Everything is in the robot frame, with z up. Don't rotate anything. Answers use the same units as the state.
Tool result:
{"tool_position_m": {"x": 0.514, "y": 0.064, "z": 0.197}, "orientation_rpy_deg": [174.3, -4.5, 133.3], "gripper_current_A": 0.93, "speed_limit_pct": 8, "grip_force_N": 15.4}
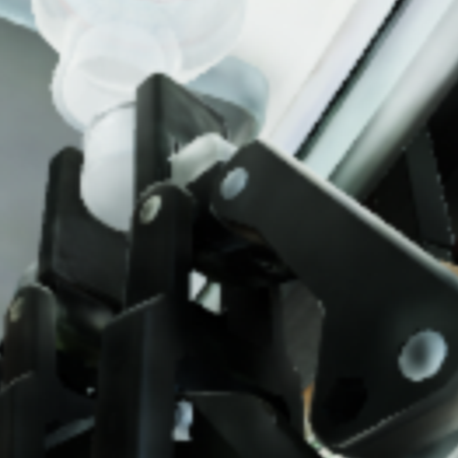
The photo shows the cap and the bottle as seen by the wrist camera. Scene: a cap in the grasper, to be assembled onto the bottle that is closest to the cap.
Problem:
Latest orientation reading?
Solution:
[174.3, -4.5, 133.3]

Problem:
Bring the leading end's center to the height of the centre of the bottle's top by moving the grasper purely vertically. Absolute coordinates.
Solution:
{"x": 0.514, "y": 0.064, "z": 0.193}
